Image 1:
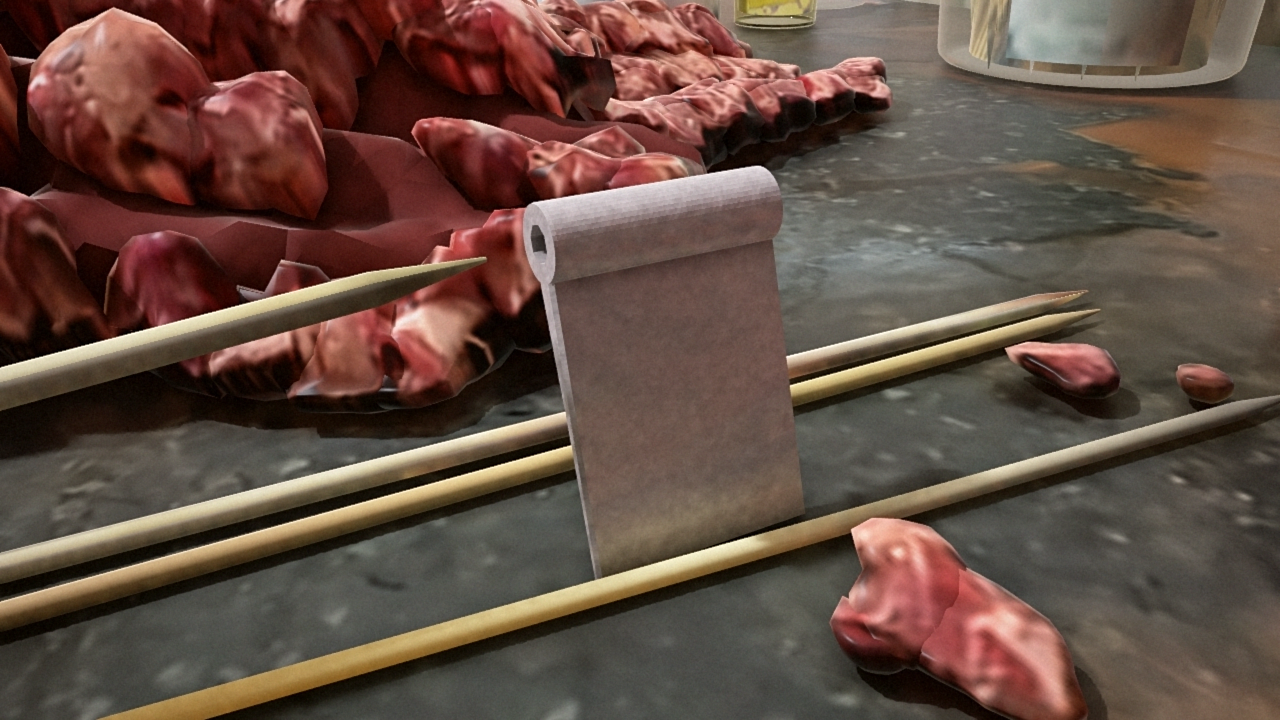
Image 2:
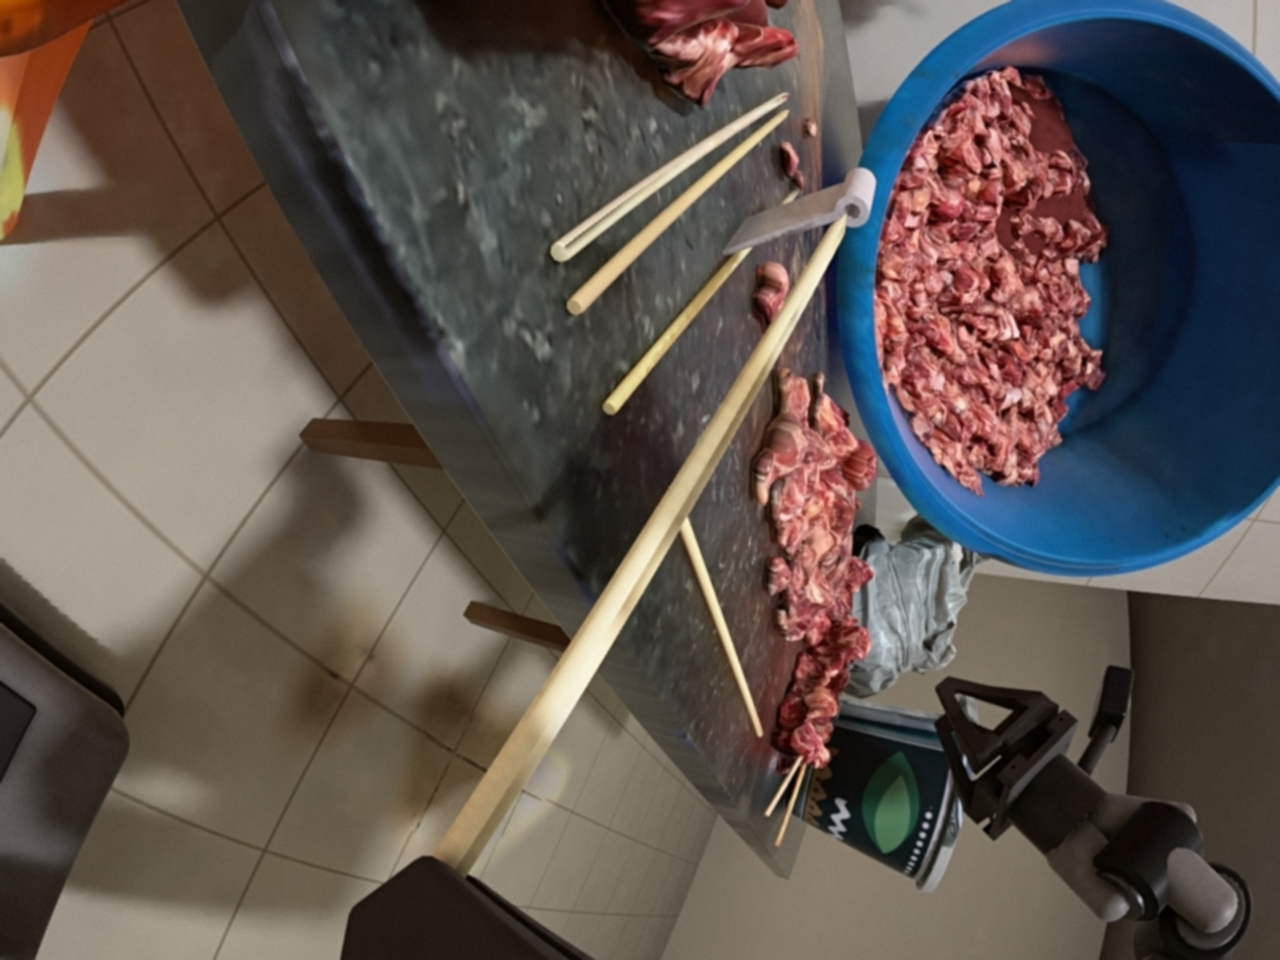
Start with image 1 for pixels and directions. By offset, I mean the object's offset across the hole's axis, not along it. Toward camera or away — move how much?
1.6 mm toward the camera.
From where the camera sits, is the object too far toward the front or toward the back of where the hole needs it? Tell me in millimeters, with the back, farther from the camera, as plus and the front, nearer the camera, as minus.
+1.6 mm
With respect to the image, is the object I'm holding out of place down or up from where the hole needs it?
down
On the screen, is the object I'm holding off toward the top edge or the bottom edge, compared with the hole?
bottom
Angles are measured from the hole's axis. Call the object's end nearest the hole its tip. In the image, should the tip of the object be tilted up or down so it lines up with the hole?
down
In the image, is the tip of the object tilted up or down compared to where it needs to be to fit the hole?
up
